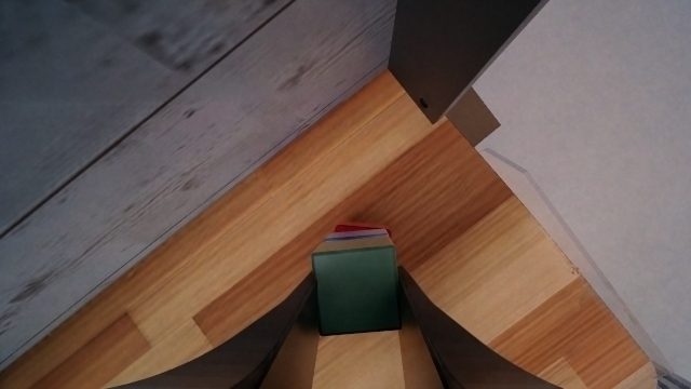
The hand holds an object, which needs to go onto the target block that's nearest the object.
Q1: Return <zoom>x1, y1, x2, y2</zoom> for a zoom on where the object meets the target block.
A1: <zoom>290, 210, 440, 360</zoom>
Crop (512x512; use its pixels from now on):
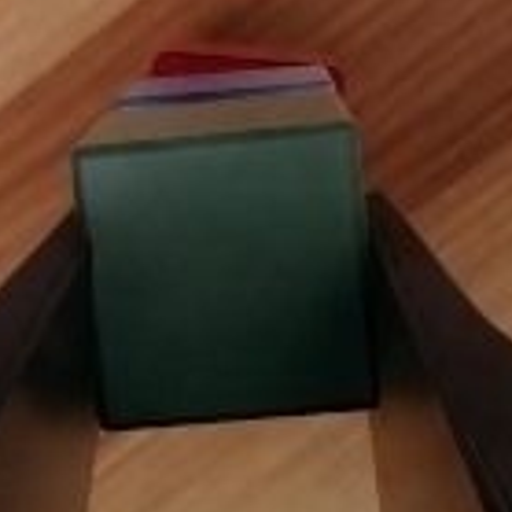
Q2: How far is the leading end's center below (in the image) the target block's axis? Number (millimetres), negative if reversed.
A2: 0.1
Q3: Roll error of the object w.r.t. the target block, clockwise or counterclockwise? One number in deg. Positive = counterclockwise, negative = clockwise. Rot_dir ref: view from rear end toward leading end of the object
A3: 1
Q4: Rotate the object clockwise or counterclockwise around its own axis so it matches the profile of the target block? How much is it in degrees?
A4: Clockwise, 1°
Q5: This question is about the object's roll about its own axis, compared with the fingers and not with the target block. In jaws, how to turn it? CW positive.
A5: +6°
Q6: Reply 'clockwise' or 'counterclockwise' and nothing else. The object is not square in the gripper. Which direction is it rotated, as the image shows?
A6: counterclockwise
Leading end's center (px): x=232, y=217
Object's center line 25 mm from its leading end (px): x=227, y=269
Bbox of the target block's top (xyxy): [110, 81, 355, 325]
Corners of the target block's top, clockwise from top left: x=110, y=98, x=336, y=81, x=355, y=310, x=129, y=325
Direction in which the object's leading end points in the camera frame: [0.05, 0.00, 1.00]
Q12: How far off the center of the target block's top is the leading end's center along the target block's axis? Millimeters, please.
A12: Unclear when looking along the axis: probably 0 to 10 mm. A look from the side would help.
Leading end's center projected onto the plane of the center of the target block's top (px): x=233, y=204
